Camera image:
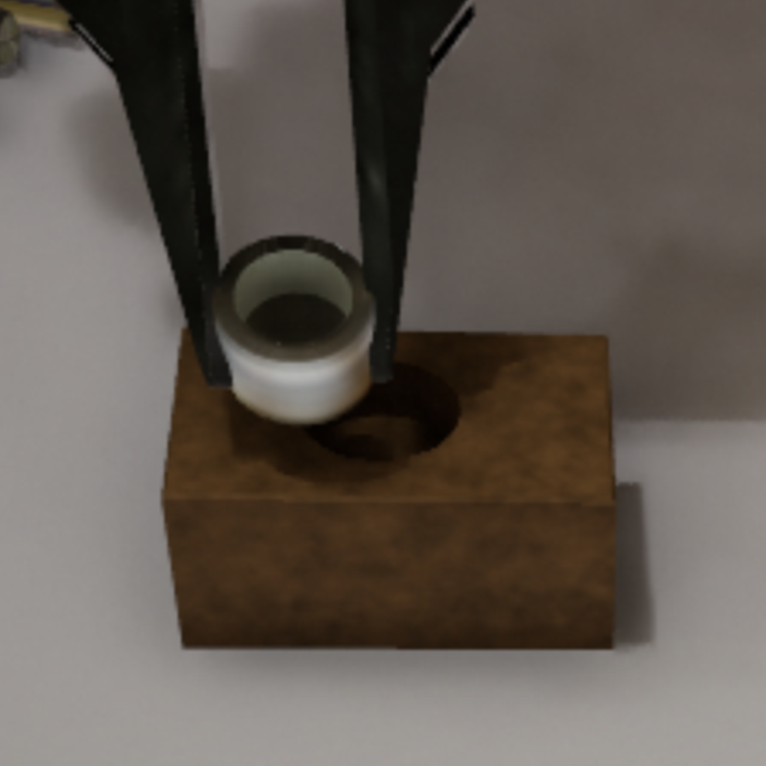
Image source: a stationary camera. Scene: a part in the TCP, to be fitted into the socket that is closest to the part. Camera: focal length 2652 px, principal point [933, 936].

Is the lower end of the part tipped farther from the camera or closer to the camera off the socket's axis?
Farther
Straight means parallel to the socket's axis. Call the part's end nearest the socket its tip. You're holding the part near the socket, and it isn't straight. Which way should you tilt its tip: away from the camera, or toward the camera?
toward
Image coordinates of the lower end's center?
[301, 371]
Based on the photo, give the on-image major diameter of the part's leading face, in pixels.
151
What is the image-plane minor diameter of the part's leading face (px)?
122
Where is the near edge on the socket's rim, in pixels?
[384, 460]
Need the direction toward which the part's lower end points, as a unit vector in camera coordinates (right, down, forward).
[-0.15, 0.40, 0.90]
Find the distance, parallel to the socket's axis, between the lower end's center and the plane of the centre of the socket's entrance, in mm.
6 mm
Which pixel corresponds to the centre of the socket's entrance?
[379, 409]
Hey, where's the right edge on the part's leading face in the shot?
[377, 368]
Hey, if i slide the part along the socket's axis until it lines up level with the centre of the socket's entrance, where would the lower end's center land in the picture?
[306, 422]
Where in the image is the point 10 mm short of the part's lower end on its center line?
[294, 307]
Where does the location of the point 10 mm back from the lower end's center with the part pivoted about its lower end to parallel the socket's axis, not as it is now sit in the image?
[294, 284]
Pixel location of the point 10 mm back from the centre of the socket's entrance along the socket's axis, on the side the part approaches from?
[374, 326]
